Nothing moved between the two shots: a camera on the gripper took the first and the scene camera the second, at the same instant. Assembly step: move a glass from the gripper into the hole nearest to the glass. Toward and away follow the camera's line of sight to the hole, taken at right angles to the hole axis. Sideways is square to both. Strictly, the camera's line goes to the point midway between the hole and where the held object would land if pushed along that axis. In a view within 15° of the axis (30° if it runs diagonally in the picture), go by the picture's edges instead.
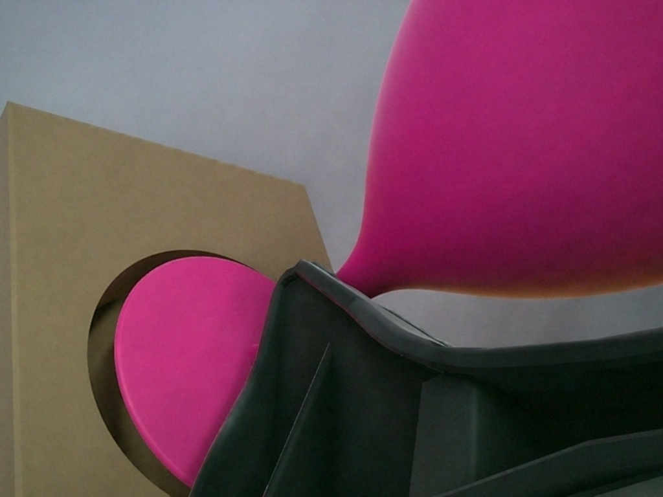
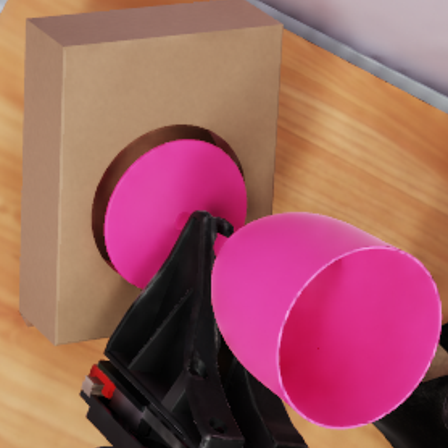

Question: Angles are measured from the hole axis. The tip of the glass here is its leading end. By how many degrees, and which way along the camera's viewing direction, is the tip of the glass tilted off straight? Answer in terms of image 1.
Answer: 3° toward the camera
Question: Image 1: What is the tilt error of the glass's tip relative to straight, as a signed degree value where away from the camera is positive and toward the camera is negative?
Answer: -3°
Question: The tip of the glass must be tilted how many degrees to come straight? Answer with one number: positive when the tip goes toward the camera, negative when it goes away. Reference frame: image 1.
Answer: -3°
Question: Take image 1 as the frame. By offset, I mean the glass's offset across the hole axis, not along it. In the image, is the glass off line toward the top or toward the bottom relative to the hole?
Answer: Toward the bottom
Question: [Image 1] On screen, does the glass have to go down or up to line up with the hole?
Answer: Up
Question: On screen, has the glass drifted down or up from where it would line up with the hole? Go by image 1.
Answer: Down
